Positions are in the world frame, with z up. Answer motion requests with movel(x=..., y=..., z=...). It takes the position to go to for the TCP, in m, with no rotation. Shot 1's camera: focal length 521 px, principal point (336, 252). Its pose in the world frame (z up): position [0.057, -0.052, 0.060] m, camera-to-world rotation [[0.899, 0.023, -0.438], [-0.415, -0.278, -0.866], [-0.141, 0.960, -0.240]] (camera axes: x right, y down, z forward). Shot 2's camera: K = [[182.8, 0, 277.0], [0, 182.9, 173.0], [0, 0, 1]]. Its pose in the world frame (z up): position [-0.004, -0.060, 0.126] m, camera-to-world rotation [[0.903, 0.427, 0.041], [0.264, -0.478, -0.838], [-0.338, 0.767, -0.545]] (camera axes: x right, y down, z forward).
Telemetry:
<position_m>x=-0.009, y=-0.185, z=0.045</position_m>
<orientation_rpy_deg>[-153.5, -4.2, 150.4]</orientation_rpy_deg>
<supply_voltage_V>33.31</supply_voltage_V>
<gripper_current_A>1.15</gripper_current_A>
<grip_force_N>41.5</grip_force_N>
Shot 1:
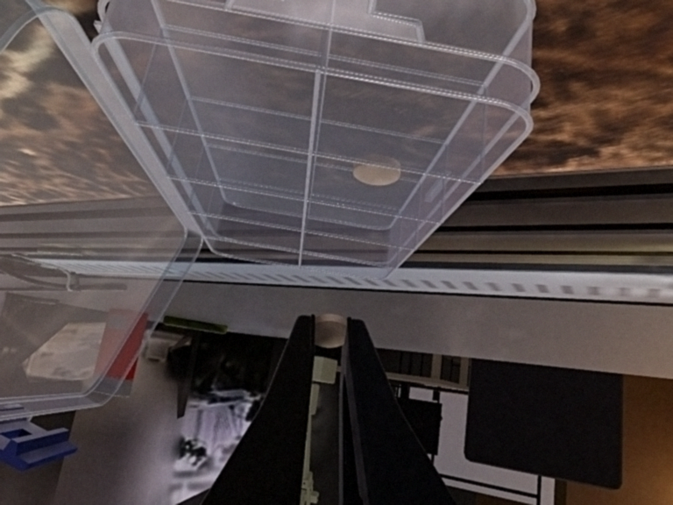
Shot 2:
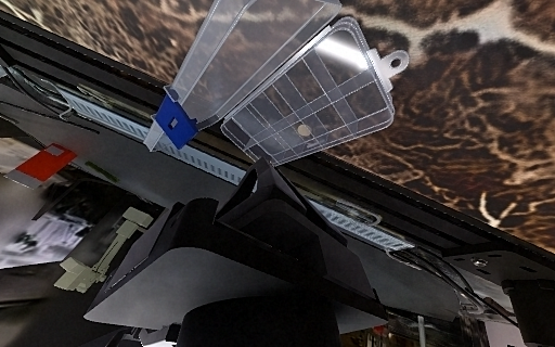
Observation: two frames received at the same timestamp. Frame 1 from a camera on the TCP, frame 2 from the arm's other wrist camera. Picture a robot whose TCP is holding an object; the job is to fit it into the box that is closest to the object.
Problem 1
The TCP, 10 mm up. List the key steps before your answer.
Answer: Now at x=-0.009, y=-0.185, z=0.045
Move by x=0.000, y=0.000, z=0.010
x: -0.009 + 0.000 = -0.009
y: -0.185 + 0.000 = -0.185
z: 0.045 + 0.010 = 0.055
Final answer: movel(x=-0.009, y=-0.185, z=0.055)
